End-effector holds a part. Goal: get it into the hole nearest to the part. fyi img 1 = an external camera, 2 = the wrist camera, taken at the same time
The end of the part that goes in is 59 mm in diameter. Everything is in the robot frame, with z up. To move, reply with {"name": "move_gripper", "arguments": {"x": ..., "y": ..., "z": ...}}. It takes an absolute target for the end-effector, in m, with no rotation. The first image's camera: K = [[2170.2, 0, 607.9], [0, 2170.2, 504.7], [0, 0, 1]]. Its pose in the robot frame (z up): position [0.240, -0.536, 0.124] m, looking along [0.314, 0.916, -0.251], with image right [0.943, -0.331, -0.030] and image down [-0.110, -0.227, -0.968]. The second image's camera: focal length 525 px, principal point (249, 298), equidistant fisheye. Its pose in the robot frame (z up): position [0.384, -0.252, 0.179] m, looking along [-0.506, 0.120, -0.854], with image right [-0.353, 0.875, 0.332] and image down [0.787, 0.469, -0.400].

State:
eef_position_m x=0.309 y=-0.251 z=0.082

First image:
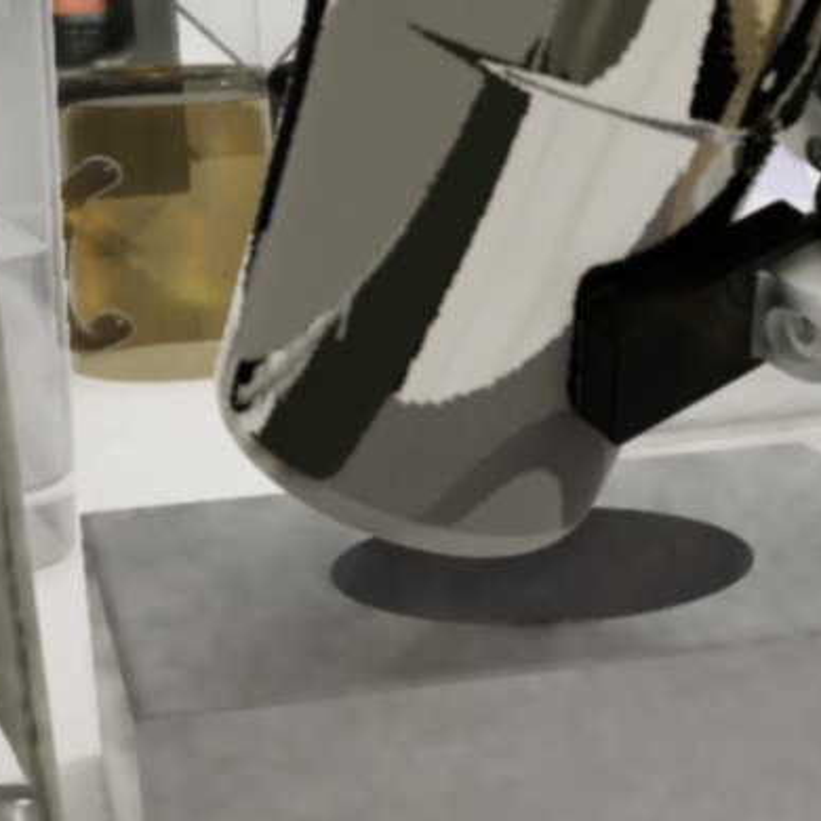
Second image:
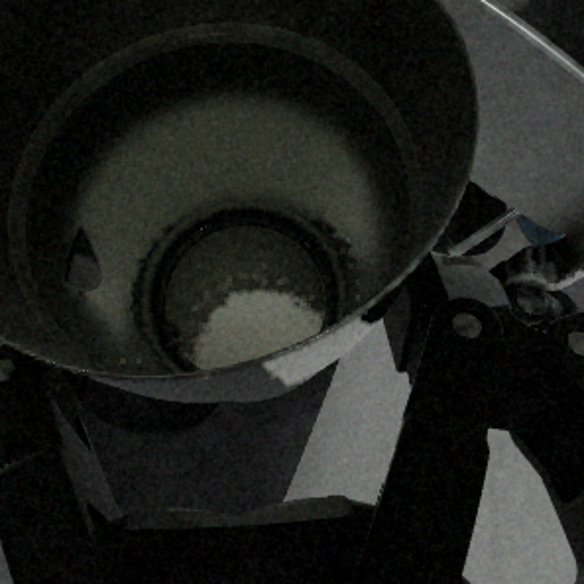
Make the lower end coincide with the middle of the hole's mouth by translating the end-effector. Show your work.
Now at x=0.309 y=-0.251 z=0.082
Move by x=0.016 y=-0.019 z=-0.012
x: 0.309 + 0.016 = 0.325
y: -0.251 - 0.019 = -0.270
z: 0.082 - 0.012 = 0.070
=> {"name": "move_gripper", "arguments": {"x": 0.325, "y": -0.270, "z": 0.070}}

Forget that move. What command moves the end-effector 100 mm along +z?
{"name": "move_gripper", "arguments": {"x": 0.309, "y": -0.251, "z": 0.182}}
